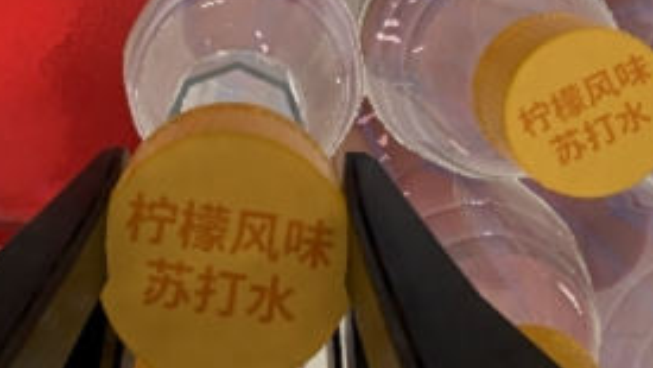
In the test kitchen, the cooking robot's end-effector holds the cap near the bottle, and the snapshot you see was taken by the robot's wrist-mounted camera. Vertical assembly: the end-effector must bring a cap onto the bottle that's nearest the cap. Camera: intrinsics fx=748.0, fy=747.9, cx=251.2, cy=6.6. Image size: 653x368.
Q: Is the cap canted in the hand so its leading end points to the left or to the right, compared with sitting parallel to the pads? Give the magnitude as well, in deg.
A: 1° left
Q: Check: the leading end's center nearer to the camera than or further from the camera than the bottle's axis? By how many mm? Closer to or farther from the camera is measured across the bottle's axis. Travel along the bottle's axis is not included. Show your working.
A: Leading end at (230, 215), bottle at (235, 133)
Gap along the axis ≈ 29.0 mm
Pushed straight on, it lands at (237, 153)
Its miss has a component of 19.3 px further from the camera
Scale that way ≈ 5.55 px/mm
Offset = 19.3 / 5.55 = 3.5 mm
Answer: 3.5 mm further
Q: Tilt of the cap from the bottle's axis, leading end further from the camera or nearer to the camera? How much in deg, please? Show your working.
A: If it were straight, the cap would be seen about 21° from end-on
It's seen about 16° from end-on
Its back end leans 21 - 16 = 5° nearer to the camera, so its leading end points further from the camera
Answer: 5° further
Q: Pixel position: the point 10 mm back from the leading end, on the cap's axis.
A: (227, 238)
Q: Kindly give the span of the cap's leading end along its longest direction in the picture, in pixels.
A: 228
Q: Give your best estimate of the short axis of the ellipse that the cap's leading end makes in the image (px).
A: 225
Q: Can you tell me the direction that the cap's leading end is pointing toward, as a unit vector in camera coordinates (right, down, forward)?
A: [0.00, -0.01, 1.00]
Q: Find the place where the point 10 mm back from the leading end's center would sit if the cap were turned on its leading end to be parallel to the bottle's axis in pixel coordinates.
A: (226, 244)
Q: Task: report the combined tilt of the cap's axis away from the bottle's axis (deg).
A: 5
